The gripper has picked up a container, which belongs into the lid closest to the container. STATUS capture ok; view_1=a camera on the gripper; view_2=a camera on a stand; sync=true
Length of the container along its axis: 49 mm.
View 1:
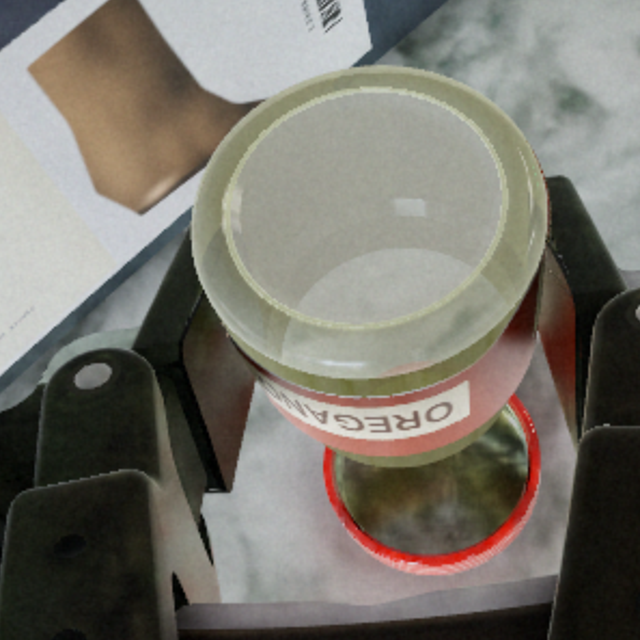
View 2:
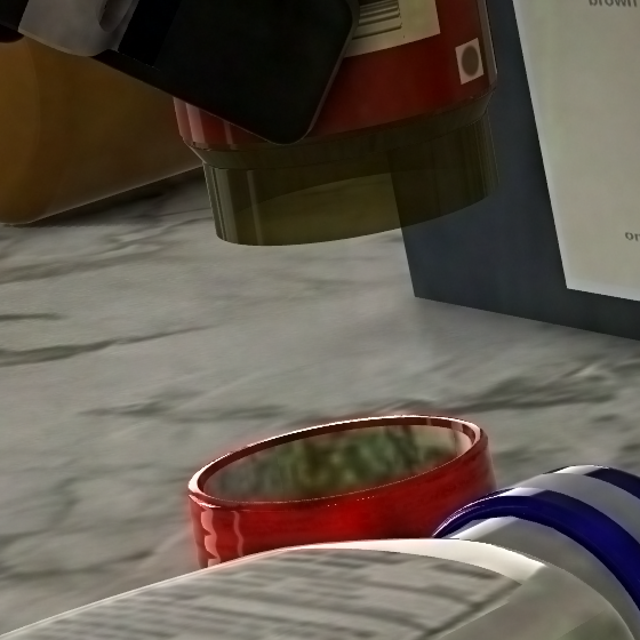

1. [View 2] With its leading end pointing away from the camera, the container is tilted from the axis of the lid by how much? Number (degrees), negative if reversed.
+1
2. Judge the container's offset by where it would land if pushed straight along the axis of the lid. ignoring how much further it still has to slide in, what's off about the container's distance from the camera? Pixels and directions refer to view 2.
it's too close
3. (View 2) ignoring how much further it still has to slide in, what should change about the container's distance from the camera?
make it farther
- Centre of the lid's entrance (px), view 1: [430, 458]
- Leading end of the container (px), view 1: [399, 352]
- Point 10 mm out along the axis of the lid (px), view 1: [426, 445]
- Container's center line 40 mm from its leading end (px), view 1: [370, 232]
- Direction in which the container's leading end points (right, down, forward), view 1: [0.10, 0.59, 0.80]
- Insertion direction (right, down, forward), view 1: [0.13, 0.59, 0.80]
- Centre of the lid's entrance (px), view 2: [336, 458]
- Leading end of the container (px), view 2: [357, 206]
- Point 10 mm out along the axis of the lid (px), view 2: [324, 391]
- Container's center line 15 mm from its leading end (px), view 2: [338, 101]
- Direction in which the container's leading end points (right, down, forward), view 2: [0.18, 0.94, 0.30]
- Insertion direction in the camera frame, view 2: [0.17, 0.94, 0.28]
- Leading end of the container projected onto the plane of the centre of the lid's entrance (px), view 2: [399, 448]
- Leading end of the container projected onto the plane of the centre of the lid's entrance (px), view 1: [419, 417]
